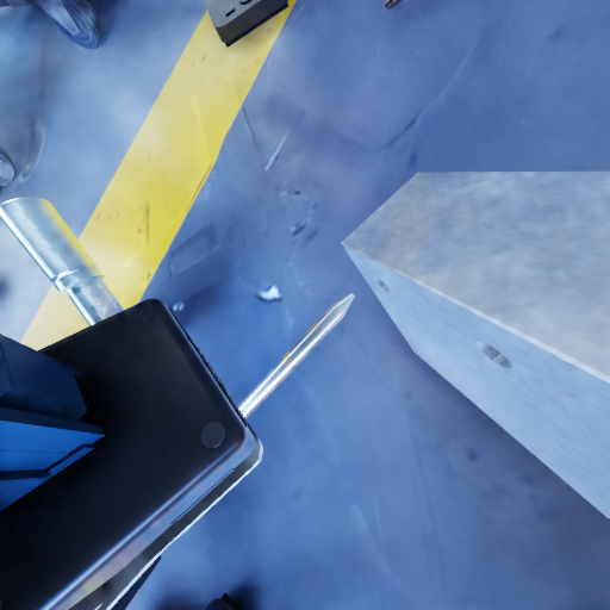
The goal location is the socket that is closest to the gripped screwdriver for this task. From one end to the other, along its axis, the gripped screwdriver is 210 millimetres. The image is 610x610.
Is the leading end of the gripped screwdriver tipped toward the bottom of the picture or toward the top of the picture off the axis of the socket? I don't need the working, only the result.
Up

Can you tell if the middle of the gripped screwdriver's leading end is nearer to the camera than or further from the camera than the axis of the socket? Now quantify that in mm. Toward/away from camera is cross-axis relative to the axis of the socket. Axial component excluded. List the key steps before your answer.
Leading end at (353, 294), socket at (381, 283)
Gap along the axis ≈ 7.7 mm
Pushed straight in, it lands at (370, 279)
Its miss has a component of 4.9 px further from the camera
Scale that way ≈ 0.67 px/mm
Offset = 4.9 / 0.67 = 7.3 mm
So: Further, 7.3 mm

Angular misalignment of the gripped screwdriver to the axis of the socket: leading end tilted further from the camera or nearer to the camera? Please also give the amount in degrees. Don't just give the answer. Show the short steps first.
If it were straight, the gripped screwdriver would be seen about 83° from end-on
It's seen about 89° from end-on
Its back end leans 89 - 83 = 6° further from the camera, so its leading end points nearer to the camera
So: Nearer, 6°
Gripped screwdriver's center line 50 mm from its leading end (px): (260, 390)
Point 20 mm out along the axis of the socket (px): (333, 326)
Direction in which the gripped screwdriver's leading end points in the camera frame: [0.67, -0.72, -0.16]
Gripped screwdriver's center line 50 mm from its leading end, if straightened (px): (248, 387)
